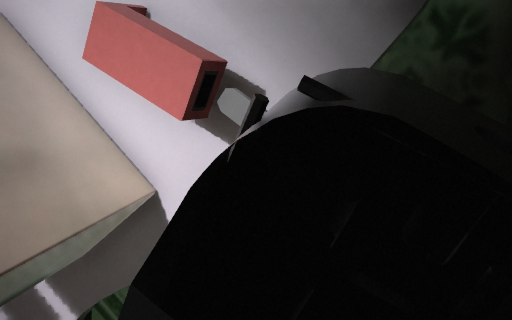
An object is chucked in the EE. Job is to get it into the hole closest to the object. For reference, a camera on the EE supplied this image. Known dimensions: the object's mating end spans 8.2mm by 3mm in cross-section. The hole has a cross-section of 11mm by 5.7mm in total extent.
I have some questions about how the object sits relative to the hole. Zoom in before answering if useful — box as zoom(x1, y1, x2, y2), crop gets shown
zoom(180, 40, 280, 140)
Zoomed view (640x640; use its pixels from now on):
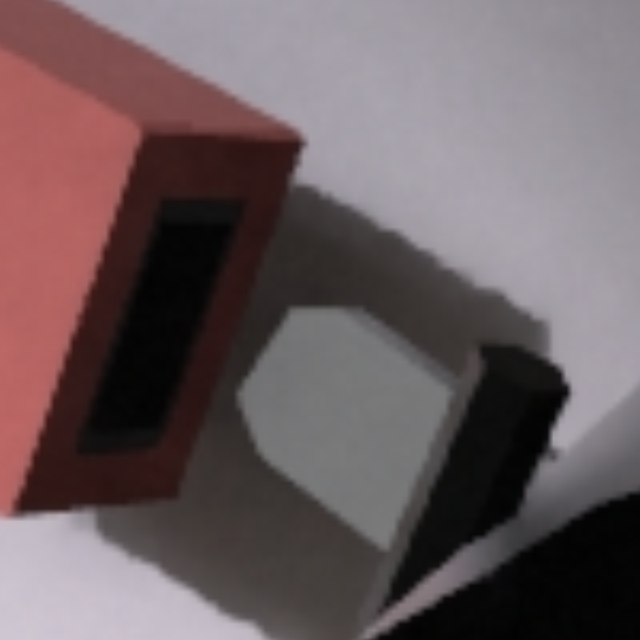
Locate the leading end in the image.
[271, 352]
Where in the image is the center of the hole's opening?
[160, 327]
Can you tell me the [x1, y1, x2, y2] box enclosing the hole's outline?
[86, 220, 233, 434]
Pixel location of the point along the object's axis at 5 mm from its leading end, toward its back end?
[349, 411]
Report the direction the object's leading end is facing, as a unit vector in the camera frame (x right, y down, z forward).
[-0.75, -0.59, 0.31]
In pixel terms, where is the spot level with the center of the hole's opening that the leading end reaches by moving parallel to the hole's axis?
[176, 297]
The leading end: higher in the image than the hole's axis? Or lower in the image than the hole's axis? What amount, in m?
0.0016 m higher
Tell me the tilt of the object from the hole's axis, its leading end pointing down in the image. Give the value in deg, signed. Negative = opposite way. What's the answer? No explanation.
-6.1
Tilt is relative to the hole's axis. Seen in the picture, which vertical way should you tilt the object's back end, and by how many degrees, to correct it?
Up, 6.1°
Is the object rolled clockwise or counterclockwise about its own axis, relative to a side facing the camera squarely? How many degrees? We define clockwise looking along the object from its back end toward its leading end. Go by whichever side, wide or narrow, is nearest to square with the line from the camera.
17.6° counterclockwise
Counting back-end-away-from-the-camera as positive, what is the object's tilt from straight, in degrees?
4.0 degrees
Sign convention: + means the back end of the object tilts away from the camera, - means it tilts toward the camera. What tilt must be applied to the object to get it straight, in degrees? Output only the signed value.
-4.0
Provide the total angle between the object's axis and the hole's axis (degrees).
7.2
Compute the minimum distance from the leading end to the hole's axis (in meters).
0.0016
